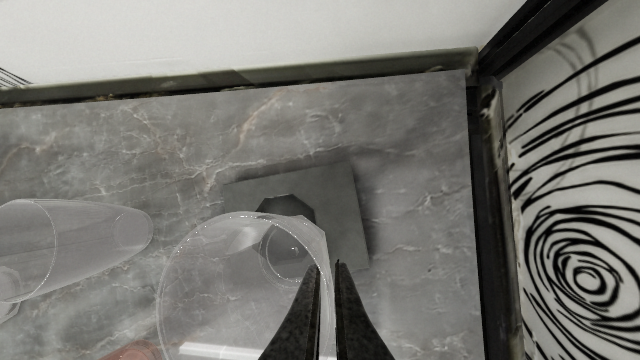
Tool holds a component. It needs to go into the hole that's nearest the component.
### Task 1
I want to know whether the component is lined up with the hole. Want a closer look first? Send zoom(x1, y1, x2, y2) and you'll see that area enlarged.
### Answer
zoom(160, 120, 400, 360)
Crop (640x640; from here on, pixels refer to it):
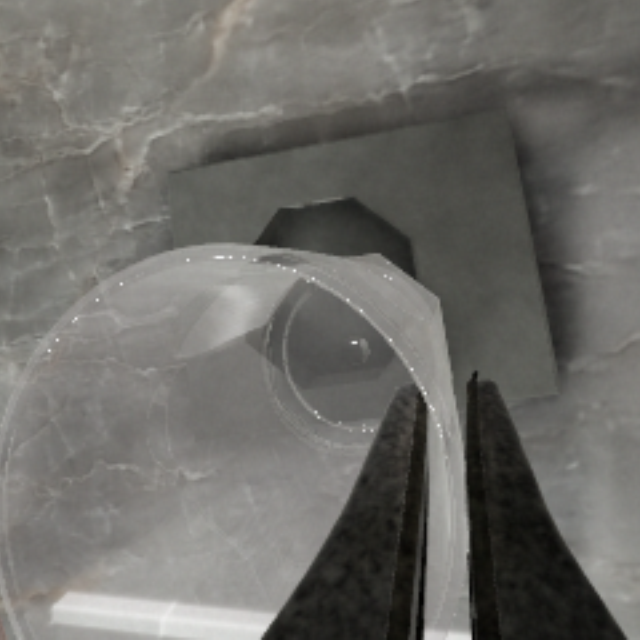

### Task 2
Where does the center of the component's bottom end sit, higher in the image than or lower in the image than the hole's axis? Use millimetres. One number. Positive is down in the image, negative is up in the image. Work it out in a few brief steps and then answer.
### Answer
Leading end at (357, 349), hole at (327, 291)
Gap along the axis ≈ 1.4 mm
Pushed straight in, it lands at (358, 348)
Its miss has a component of 56.4 px down in the image
Scale that way ≈ 2.94 px/mm
Offset = 56.4 / 2.94 = 19.2 mm
=> 19.2
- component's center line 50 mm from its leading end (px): (304, 404)
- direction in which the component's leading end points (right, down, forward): [0.12, 0.10, 0.99]
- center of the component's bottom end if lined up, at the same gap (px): (326, 291)
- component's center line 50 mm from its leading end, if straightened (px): (305, 405)
